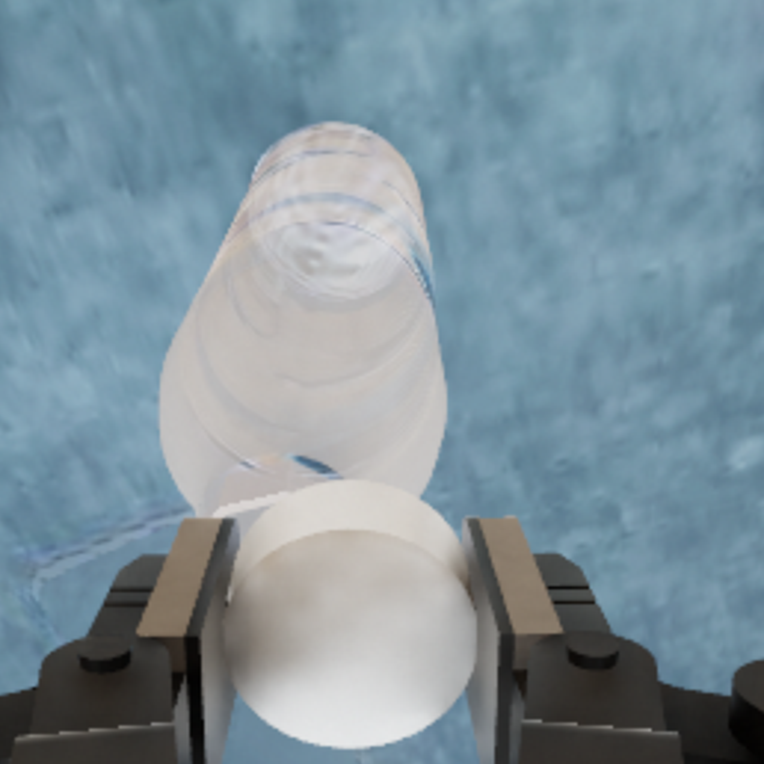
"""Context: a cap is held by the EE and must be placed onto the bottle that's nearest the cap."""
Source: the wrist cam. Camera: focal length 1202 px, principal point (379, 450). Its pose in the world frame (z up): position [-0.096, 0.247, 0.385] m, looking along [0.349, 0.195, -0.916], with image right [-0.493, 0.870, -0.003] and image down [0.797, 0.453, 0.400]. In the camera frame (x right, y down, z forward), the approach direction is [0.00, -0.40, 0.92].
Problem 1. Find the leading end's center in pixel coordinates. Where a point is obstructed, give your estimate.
(350, 587)
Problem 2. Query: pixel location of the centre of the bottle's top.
(276, 571)
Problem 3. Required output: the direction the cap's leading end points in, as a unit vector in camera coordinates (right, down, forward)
[-0.02, -0.40, 0.91]
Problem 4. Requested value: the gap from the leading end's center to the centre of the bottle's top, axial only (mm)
14 mm
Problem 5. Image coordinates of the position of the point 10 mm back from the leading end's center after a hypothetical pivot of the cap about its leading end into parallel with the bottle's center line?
(348, 629)
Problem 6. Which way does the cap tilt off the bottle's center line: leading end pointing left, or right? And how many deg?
left, 1°
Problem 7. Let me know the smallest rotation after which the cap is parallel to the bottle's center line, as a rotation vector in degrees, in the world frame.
[1, 0, 0]
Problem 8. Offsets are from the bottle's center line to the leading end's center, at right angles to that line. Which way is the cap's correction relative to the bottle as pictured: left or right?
Left
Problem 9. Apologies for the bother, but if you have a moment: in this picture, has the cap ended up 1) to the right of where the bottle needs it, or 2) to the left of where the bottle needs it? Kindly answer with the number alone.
1
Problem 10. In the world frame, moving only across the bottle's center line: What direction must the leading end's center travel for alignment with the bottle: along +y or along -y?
-y
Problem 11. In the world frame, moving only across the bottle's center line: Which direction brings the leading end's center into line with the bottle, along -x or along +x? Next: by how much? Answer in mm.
+x, 10 mm
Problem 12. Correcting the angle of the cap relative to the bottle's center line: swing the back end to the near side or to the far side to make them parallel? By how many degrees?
0°
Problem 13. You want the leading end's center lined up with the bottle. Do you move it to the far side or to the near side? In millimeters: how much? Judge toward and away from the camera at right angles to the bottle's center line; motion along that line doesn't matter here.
far side, 7 mm
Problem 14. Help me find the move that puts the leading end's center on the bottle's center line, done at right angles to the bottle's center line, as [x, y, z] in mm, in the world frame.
[10.3, -6.6, 0.0]
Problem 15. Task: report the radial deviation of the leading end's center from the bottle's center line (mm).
12 mm
